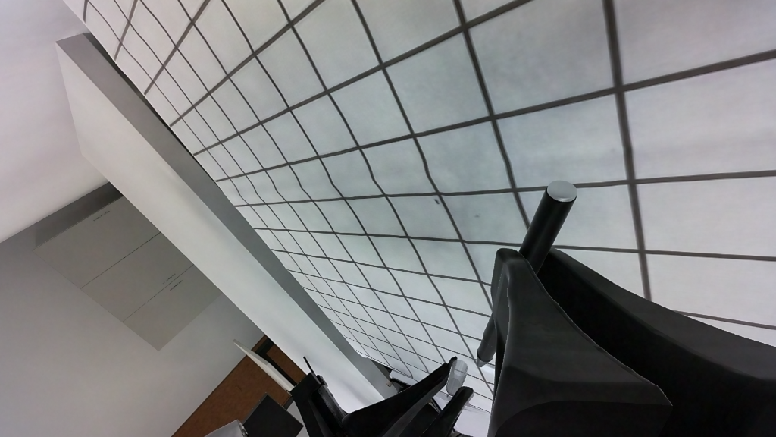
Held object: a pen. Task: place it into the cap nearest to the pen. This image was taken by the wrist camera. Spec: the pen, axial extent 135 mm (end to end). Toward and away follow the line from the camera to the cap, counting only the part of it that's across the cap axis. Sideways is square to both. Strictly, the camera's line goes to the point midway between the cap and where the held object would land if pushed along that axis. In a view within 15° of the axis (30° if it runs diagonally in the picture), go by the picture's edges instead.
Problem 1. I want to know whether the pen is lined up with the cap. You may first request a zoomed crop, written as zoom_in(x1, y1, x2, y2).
zoom_in(410, 310, 510, 410)
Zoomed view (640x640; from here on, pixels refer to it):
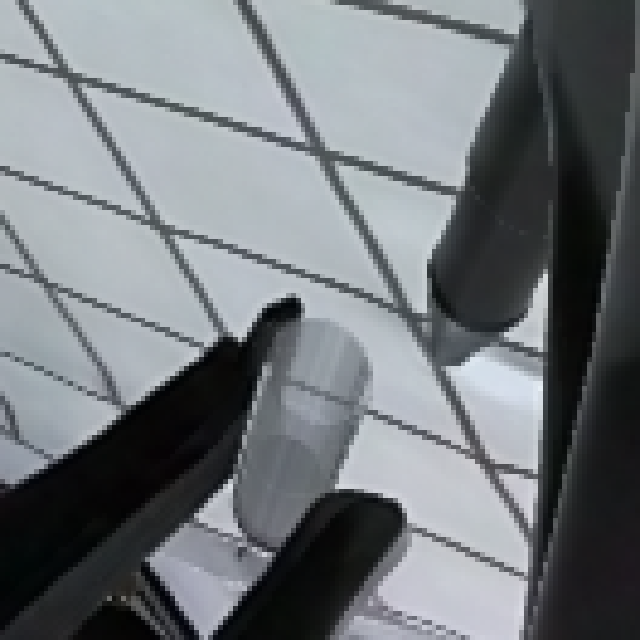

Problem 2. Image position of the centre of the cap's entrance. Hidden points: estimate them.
(319, 372)

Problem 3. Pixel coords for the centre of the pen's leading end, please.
(448, 348)

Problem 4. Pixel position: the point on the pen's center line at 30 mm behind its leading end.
(512, 211)

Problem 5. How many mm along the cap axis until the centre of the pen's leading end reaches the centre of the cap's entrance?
7 mm

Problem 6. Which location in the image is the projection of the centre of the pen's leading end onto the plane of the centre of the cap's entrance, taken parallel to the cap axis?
(436, 374)

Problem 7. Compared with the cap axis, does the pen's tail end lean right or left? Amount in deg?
0°
